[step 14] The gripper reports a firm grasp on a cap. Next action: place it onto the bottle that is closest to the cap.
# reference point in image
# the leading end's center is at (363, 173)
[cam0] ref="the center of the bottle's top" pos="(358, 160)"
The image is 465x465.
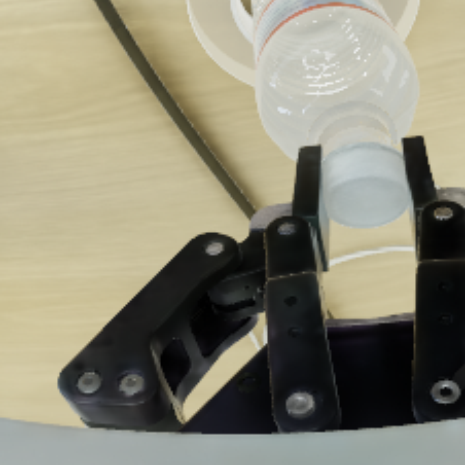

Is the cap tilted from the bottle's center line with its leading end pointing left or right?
right
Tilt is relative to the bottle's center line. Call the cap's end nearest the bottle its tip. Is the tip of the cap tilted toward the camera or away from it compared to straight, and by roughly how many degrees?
Toward the camera, 13°
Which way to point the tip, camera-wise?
Away from the camera.
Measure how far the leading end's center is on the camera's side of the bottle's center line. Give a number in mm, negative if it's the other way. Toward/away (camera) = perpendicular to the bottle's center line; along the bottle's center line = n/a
2.2
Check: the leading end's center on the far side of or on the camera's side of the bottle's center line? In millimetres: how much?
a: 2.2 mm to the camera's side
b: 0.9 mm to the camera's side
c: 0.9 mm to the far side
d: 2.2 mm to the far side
a
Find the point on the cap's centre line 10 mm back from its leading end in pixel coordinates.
(365, 198)
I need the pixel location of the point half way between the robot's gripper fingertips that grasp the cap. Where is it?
(363, 166)
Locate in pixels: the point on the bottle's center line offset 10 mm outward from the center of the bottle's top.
(363, 178)
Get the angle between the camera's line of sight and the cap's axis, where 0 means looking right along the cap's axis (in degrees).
50°
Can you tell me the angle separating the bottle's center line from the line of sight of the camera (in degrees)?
35°
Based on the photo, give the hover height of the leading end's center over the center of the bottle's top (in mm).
10.5 mm
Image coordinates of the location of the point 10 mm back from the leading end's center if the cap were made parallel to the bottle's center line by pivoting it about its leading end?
(369, 192)
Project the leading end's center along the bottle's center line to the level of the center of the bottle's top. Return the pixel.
(357, 154)
